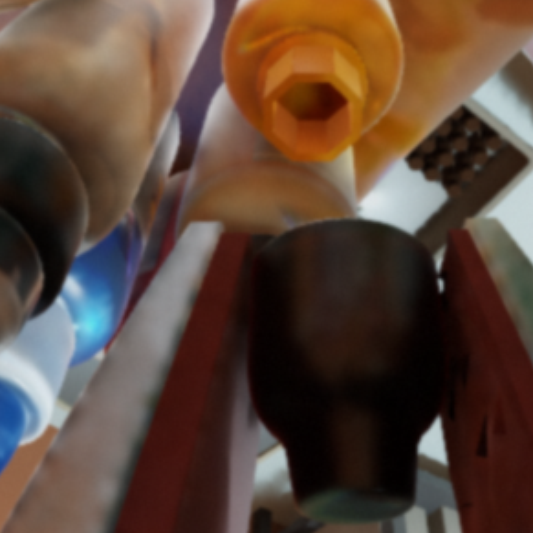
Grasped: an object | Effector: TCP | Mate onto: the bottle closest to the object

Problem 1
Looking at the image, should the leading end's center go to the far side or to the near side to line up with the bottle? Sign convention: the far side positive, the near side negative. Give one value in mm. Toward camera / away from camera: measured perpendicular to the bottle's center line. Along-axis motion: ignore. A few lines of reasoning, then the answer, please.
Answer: Leading end at (343, 276), bottle at (312, 118)
Gap along the axis ≈ 34.5 mm
Pushed straight on, it lands at (334, 127)
Its miss has a component of 8.9 px to the far side
Scale that way ≈ 6.26 px/mm
Offset = 8.9 / 6.26 = 1.4 mm
Answer: -1.4
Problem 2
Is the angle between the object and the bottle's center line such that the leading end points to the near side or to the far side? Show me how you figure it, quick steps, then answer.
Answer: If it were straight, the object would be seen about 38° from end-on
It's seen about 54° from end-on
Its tail end leans 54 - 38 = 16° to the far side, so its leading end points to the near side
Answer: Near side
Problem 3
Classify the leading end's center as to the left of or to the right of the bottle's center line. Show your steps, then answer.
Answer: Leading end at (343, 276), bottle at (312, 118)
Gap along the axis ≈ 34.5 mm
Pushed straight on, it lands at (334, 127)
Its miss has a component of 22.5 px right
Scale that way ≈ 7.01 px/mm
Offset = 22.5 / 7.01 = 3.2 mm
Answer: Right
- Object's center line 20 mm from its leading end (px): (350, 459)
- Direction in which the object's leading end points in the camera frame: [-0.03, -0.79, 0.62]
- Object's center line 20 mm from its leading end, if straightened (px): (352, 427)
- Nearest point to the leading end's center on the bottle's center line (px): (311, 266)
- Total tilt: 15°
